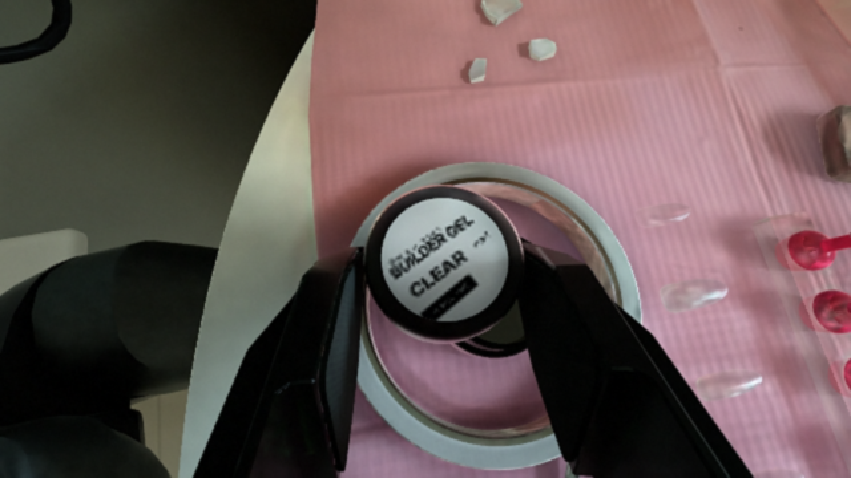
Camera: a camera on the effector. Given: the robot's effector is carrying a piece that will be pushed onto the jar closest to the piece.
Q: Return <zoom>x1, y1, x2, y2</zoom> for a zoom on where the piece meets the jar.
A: <zoom>230, 38, 670, 478</zoom>
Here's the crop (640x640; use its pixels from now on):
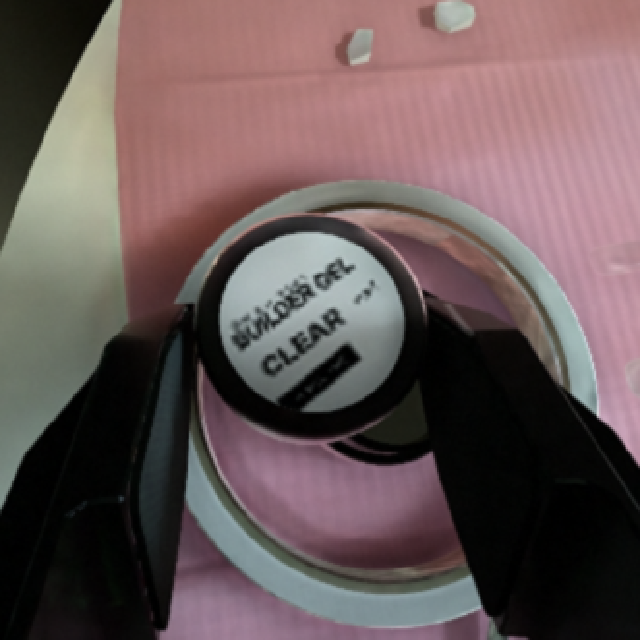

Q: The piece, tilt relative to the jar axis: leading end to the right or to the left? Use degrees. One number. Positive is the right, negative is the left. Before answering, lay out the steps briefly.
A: Leading end at (306, 339)
10 mm back along its center line: (310, 326)
If it were straight, that would be at (311, 327)
The difference has a component of 0.5 px to the left
At about 6.06 px/mm, that's 0.5 / 6.06 = 0.1 mm
Its back end leans asin(0.1 / 10) = 1° that way, so its leading end points to the right
Answer: 1

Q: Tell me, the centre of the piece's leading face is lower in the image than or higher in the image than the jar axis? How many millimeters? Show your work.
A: Leading end at (306, 339), jar at (393, 363)
Gap along the axis ≈ 4.4 mm
Pushed straight on, it lands at (304, 344)
Its miss has a component of 18.9 px toward the top of the picture
Scale that way ≈ 5.26 px/mm
Offset = 18.9 / 5.26 = 3.6 mm
Answer: 3.6 mm higher

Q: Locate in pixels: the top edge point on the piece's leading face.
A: (305, 244)

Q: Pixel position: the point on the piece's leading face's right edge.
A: (407, 340)

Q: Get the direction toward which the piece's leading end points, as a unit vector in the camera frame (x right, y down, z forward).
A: [-0.03, 0.29, 0.96]
